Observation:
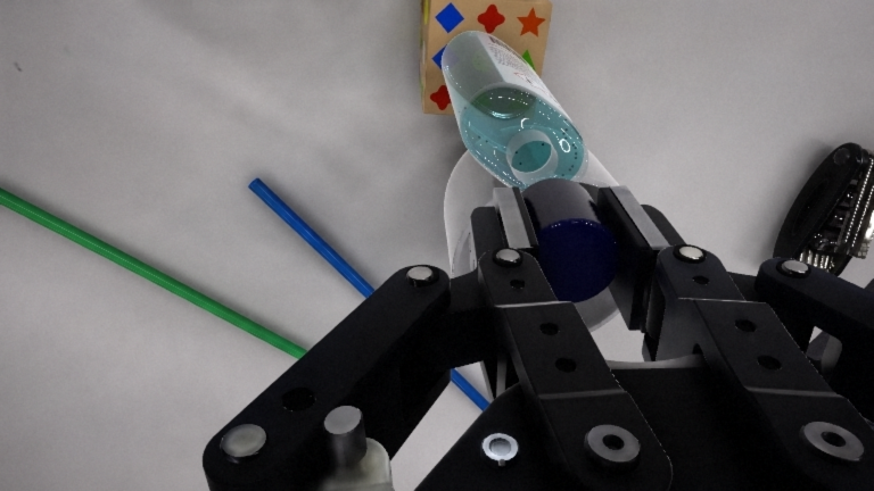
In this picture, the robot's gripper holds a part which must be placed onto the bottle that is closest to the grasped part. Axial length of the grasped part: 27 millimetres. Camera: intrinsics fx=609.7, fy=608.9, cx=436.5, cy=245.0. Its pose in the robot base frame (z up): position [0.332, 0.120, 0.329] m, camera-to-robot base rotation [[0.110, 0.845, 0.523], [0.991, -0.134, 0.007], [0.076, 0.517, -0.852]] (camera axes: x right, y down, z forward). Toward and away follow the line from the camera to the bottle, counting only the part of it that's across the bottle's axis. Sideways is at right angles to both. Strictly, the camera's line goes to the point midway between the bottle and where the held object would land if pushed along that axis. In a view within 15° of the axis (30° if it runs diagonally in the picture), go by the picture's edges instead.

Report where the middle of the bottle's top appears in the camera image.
(529, 151)

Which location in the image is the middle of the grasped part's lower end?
(551, 216)

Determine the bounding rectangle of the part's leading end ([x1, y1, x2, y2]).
[509, 177, 594, 252]

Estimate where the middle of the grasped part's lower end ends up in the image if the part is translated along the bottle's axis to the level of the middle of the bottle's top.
(525, 163)

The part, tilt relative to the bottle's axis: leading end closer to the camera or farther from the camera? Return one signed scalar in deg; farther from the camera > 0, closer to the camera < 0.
3.4

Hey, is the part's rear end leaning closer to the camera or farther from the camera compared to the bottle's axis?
Closer

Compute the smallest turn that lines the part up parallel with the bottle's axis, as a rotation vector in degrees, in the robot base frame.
[-3, 2, 0]

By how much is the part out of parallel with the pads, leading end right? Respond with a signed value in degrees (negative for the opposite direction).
-0.4

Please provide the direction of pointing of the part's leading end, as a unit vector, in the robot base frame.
[0.04, 0.05, -1.00]

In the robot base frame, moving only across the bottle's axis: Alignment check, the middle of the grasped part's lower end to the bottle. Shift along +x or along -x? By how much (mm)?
4 mm -x

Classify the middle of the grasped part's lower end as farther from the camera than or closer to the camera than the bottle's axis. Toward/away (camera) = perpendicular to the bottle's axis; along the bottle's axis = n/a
Farther

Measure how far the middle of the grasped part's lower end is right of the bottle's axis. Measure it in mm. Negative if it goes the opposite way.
-3
